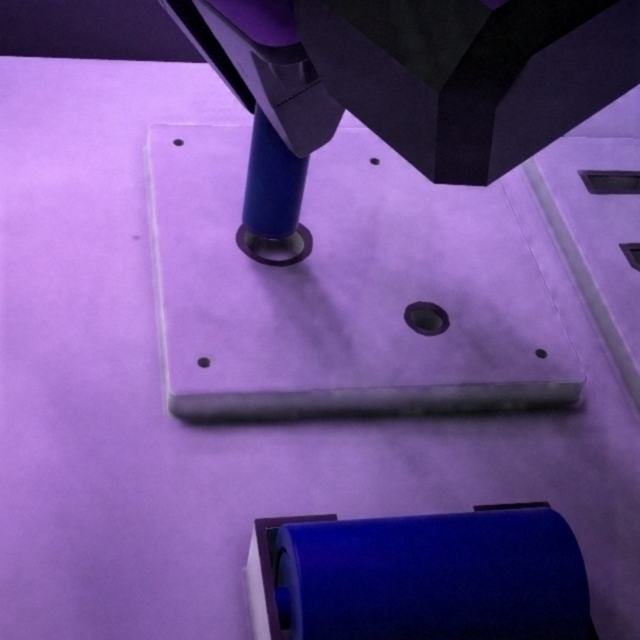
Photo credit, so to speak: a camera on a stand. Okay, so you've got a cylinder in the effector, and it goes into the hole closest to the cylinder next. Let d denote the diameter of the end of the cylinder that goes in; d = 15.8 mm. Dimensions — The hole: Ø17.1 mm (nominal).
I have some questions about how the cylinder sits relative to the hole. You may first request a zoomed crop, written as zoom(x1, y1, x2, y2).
zoom(190, 110, 370, 290)
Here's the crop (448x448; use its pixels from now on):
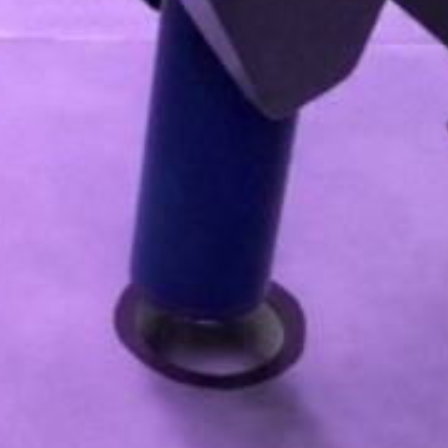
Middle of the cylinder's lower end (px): [198, 278]
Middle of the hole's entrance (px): [210, 323]
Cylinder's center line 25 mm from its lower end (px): [226, 95]
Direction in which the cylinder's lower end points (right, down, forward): [-0.15, 0.70, 0.70]
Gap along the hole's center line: 7.7 mm
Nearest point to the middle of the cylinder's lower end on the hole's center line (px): [218, 272]
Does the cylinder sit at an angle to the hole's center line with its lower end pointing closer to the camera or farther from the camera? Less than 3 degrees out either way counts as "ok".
ok
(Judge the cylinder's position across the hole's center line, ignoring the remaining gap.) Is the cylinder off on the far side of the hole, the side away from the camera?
No
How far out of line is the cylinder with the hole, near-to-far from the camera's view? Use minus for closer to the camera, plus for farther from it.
-1.7 mm
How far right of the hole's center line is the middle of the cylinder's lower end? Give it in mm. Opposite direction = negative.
-2.1
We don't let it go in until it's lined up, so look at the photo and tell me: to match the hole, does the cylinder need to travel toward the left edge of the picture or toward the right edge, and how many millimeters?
Toward the right edge, 2.1 mm
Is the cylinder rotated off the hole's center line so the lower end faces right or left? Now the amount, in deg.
Left, 0.4 degrees
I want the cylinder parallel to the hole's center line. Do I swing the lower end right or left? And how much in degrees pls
Right, 0.4 degrees
